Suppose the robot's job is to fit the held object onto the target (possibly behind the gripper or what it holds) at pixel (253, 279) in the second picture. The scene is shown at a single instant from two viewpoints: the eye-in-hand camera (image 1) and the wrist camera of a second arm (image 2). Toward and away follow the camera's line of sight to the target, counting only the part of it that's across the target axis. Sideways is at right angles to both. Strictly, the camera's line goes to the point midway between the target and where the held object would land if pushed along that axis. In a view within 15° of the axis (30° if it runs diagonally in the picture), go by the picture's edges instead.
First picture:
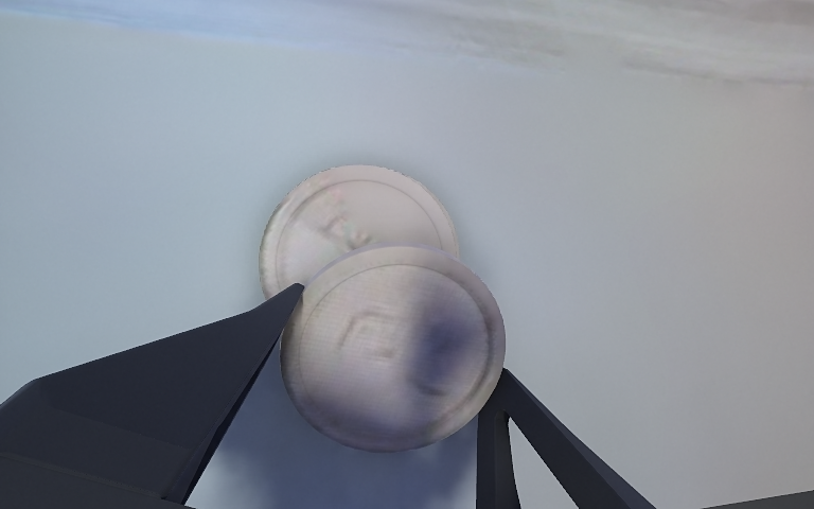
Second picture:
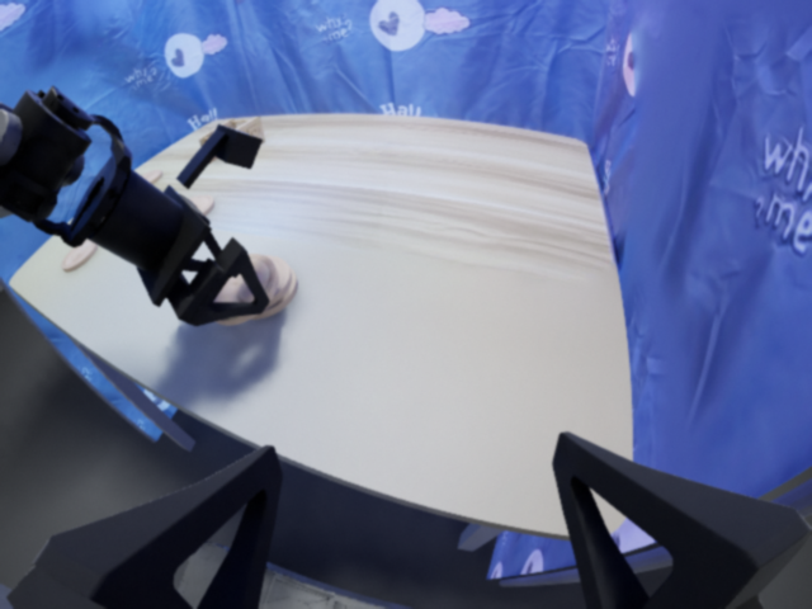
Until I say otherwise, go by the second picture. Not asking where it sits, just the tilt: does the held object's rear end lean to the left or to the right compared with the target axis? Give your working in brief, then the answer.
Leading end at (241, 290)
10 mm back along its center line: (237, 284)
If it were straight, that would be at (238, 282)
The difference has a component of 1.7 px to the left
At about 1.06 px/mm, that's 1.7 / 1.06 = 1.6 mm
Its rear end leans asin(1.6 / 10) = 9° that way, so its leading end points to the right
Answer: Left
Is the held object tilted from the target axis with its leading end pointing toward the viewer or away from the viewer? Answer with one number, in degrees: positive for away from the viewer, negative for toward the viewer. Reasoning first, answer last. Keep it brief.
Leading end at (241, 290)
10 mm back along its center line: (237, 284)
If it were straight, that would be at (238, 282)
The difference has a component of 0.4 px toward the viewer
At about 0.65 px/mm, that's 0.4 / 0.65 = 0.6 mm
Its rear end leans asin(0.6 / 10) = 3° that way, so its leading end points away from the viewer
Answer: 3
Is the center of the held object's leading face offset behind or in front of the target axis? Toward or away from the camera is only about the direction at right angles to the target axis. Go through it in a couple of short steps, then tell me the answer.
Leading end at (241, 290), target at (253, 279)
Gap along the axis ≈ 13.8 mm
Pushed straight on, it lands at (246, 300)
Its miss has a component of 16.7 px toward the viewer
Scale that way ≈ 0.62 px/mm
Offset = 16.7 / 0.62 = 26.9 mm
Answer: In front
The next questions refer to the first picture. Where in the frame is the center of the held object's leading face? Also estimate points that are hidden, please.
(395, 345)
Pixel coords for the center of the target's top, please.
(363, 264)
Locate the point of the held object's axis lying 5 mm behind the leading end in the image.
(396, 352)
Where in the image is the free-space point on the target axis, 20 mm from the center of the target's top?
(367, 269)
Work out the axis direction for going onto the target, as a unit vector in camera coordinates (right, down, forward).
[-0.20, -0.07, 0.98]
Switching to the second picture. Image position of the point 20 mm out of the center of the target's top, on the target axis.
(247, 264)
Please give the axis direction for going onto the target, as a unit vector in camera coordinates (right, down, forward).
[0.03, 0.69, 0.72]
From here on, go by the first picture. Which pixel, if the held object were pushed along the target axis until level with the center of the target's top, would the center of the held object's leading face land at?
(389, 334)
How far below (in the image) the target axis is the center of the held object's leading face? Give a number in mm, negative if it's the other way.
29.2
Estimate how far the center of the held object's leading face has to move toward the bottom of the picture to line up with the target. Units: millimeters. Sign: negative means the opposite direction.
-29.2
